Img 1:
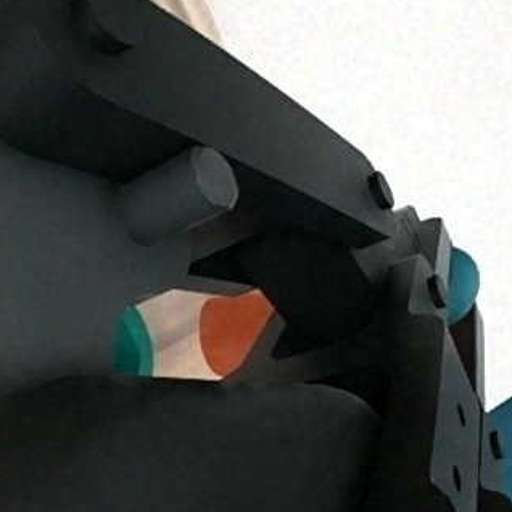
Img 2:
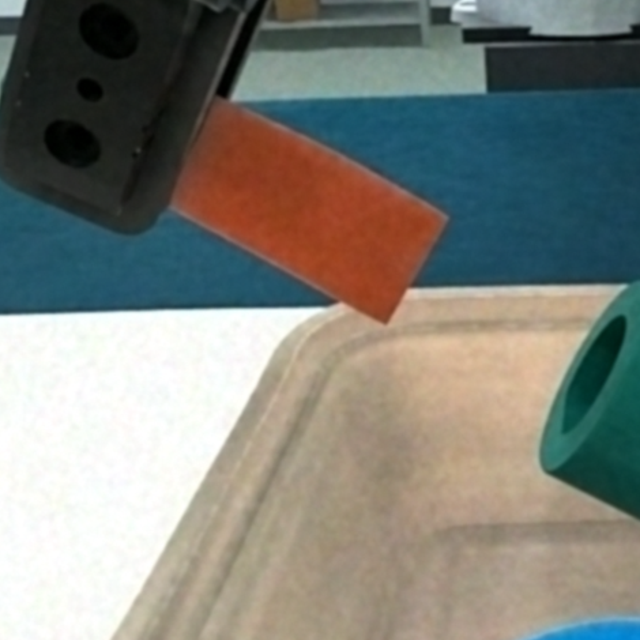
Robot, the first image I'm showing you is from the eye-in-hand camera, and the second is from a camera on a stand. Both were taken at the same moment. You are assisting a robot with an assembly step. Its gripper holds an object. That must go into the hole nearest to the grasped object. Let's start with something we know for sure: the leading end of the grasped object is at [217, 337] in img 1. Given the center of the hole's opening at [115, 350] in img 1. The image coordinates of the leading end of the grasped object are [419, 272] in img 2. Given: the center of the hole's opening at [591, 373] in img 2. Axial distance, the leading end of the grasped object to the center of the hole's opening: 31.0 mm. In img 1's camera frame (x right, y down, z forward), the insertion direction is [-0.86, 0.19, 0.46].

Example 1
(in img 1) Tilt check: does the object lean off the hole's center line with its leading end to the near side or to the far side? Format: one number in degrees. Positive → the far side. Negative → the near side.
-2
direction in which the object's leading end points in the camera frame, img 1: [-0.89, 0.17, 0.43]
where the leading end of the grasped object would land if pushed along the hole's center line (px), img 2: [594, 365]
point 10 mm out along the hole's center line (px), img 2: [536, 344]
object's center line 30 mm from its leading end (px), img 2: [236, 175]
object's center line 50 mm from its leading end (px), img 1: [428, 300]
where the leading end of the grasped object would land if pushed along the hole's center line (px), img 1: [116, 357]
